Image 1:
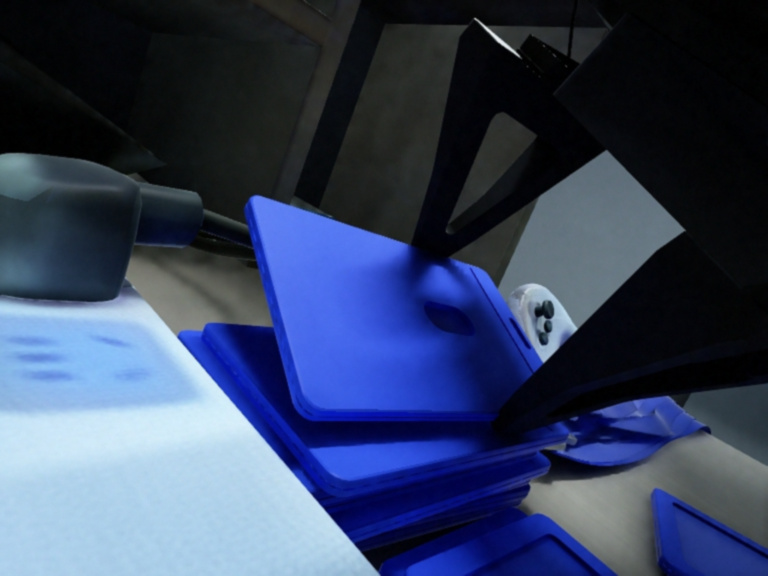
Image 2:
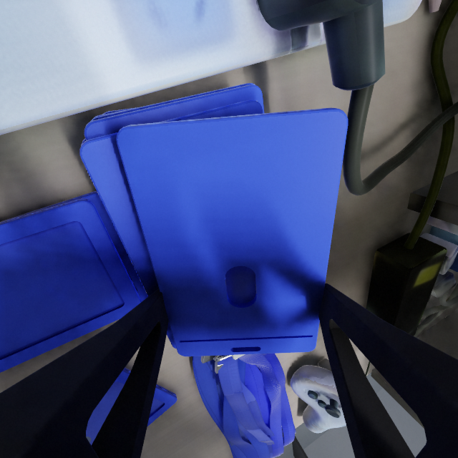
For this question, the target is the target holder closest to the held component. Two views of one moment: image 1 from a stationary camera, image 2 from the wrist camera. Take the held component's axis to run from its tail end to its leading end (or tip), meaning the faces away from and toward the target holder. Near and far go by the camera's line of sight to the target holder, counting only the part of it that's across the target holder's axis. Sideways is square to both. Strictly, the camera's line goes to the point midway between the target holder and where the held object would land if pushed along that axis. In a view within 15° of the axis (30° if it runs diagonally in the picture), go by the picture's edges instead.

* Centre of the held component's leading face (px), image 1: (420, 323)
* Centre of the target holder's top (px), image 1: (407, 382)
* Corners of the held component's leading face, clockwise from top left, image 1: (240, 201), (478, 276), (566, 421), (296, 422)
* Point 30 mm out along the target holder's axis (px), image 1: (444, 296)
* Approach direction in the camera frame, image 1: [-0.37, 0.91, 0.20]
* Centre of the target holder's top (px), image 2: (211, 245)
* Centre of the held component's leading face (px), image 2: (239, 262)
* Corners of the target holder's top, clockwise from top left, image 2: (71, 144), (262, 96), (281, 295), (174, 353)
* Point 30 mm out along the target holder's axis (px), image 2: (242, 282)
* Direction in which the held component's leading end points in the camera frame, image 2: [0.01, -0.50, 0.87]
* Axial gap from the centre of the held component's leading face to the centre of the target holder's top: 19 mm
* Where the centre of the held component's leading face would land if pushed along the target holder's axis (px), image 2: (221, 241)
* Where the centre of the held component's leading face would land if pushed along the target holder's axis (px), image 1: (398, 374)

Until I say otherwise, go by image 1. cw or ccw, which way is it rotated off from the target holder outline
cw

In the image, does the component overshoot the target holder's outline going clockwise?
Yes.

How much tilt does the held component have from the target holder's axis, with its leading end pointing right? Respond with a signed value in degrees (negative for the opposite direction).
-19.6

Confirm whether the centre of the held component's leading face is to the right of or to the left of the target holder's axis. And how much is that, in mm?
Left, 4 mm

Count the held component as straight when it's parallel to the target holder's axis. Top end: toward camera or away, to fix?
away

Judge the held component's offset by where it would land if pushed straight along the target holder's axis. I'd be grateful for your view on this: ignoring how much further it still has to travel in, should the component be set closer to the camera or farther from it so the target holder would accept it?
closer

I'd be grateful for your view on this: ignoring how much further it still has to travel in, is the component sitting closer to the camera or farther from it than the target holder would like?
farther

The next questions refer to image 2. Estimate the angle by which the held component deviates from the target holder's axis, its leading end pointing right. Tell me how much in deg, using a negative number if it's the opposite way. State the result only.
23.4

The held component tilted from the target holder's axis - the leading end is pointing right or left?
Right
